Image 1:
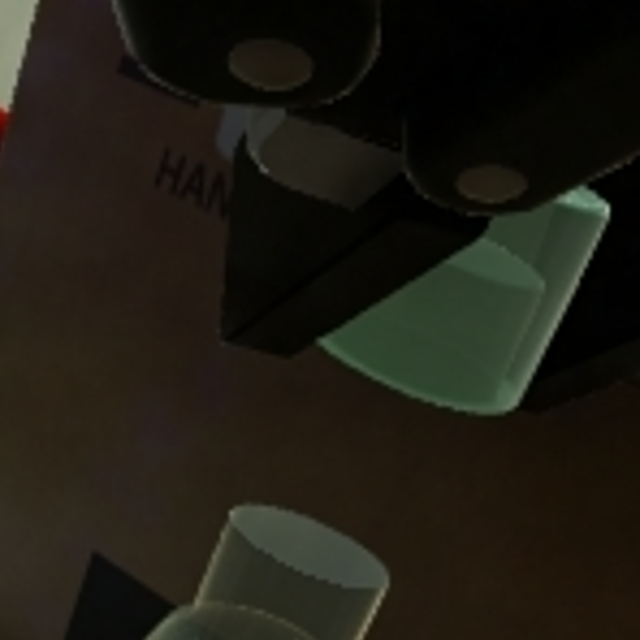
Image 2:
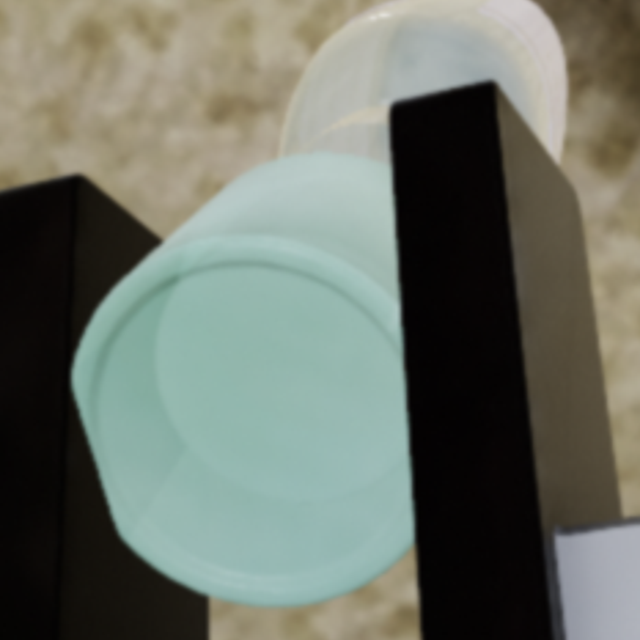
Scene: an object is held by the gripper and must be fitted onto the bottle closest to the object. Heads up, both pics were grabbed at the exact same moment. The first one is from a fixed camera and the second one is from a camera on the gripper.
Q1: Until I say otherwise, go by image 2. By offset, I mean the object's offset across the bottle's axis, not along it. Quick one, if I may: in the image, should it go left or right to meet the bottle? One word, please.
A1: left
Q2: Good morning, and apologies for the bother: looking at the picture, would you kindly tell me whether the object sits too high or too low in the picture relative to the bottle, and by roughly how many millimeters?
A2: Too low, by 1.4 mm
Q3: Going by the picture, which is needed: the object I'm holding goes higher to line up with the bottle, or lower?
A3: higher
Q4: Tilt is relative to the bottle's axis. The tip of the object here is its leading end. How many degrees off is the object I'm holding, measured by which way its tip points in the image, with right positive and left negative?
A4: 3°
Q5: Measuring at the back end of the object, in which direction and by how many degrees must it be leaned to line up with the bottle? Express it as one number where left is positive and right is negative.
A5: -3°
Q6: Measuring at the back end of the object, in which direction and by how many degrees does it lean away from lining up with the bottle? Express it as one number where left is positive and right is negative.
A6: +3°
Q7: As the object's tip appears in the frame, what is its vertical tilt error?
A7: Tip tilted up
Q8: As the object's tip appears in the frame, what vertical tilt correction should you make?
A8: Tip tilted down
